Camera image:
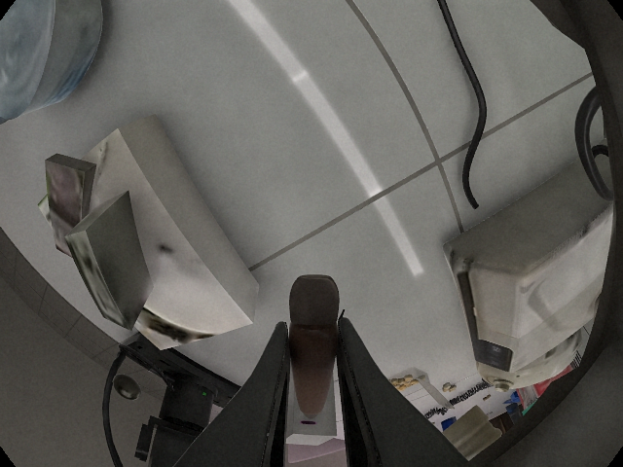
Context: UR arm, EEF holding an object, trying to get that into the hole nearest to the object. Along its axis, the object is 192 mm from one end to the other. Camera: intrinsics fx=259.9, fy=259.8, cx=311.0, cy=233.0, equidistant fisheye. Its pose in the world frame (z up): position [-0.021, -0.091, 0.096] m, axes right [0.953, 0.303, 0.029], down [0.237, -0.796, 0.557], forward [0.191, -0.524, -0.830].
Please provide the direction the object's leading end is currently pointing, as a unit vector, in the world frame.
[0.30, -0.95, -0.08]
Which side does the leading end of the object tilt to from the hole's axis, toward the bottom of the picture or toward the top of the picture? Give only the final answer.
Up
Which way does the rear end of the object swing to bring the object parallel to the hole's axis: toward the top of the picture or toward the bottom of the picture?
Up
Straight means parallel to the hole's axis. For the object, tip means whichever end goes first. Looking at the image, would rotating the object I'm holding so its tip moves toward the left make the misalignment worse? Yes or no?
No
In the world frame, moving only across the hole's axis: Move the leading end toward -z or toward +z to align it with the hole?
+z
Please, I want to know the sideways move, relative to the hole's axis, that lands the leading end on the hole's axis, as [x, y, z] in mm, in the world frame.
[-0.9, 0.0, 2.8]
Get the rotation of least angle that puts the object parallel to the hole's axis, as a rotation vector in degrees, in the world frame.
[-5, 0, -17]
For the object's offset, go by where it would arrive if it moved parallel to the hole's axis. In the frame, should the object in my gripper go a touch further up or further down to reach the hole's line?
down
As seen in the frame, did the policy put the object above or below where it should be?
Above
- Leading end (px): (311, 418)
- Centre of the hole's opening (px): (308, 422)
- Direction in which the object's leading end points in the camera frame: [-0.01, 0.78, 0.62]
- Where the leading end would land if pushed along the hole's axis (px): (309, 419)
